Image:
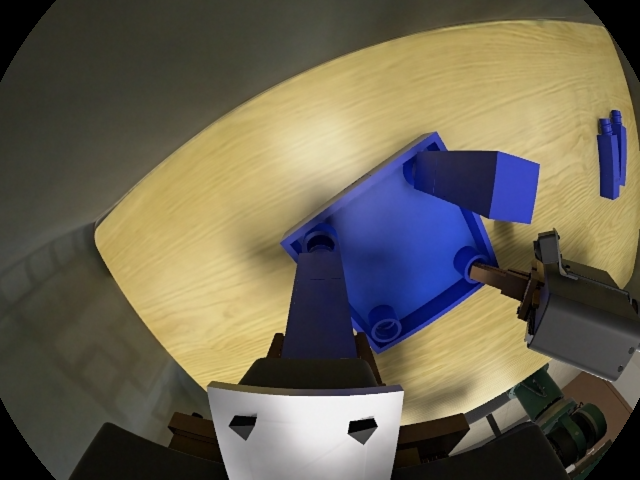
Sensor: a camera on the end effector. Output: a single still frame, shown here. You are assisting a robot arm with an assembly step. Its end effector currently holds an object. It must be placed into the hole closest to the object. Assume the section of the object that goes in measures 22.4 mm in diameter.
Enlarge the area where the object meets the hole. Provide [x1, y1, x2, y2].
[260, 210, 390, 340]
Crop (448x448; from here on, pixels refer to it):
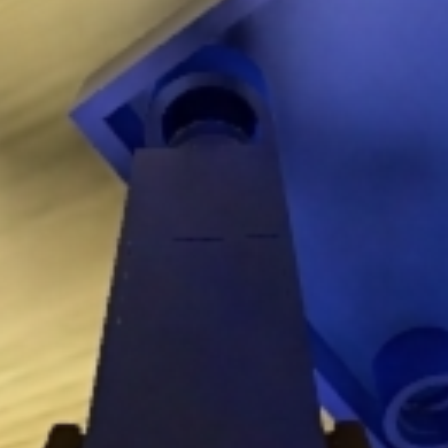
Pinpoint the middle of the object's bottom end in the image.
(209, 157)
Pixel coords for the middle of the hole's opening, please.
(209, 134)
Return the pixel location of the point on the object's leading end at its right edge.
(252, 158)
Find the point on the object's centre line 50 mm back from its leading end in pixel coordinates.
(210, 273)
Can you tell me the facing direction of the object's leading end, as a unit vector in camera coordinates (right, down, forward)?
[0.00, -0.38, 0.92]
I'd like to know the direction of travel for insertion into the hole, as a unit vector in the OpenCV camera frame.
[0.02, -0.32, 0.95]
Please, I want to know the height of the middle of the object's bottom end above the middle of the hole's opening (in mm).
1.7 mm
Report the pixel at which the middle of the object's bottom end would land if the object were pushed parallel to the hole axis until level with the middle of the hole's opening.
(210, 154)
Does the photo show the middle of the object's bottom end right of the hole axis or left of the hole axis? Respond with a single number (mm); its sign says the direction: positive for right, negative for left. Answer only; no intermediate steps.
0.4
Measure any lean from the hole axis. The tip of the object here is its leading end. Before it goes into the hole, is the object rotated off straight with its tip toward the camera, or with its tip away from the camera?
It's rotated with its tip toward the camera.
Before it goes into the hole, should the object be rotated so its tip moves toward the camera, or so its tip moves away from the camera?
It should be rotated so its tip moves away from the camera.
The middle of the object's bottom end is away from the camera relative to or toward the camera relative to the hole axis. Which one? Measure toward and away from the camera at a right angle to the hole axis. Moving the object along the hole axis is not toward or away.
Away
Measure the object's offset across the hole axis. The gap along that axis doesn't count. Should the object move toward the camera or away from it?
toward
